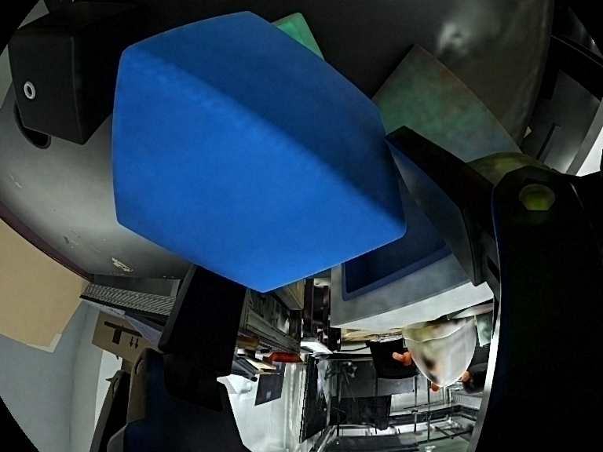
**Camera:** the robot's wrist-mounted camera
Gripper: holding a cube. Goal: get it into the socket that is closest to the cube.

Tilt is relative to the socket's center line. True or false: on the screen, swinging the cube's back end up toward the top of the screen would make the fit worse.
True
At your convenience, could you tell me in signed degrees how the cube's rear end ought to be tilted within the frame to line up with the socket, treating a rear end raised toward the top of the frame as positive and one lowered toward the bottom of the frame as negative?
-12.0°
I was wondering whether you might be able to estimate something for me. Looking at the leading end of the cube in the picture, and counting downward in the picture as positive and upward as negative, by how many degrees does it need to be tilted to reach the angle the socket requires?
-12.0°
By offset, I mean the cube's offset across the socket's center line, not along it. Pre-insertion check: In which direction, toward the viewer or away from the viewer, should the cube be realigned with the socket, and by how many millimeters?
Away from the viewer, 19 mm
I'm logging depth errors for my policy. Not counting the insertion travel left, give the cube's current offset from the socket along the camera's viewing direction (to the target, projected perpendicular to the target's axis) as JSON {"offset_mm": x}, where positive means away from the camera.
{"offset_mm": -19}
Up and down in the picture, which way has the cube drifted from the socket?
Down
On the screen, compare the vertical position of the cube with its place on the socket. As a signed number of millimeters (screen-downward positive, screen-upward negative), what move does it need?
-2 mm
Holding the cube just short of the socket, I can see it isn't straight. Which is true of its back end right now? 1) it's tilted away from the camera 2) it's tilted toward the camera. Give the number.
2
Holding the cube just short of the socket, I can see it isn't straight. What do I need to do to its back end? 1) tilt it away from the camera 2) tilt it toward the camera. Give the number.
1
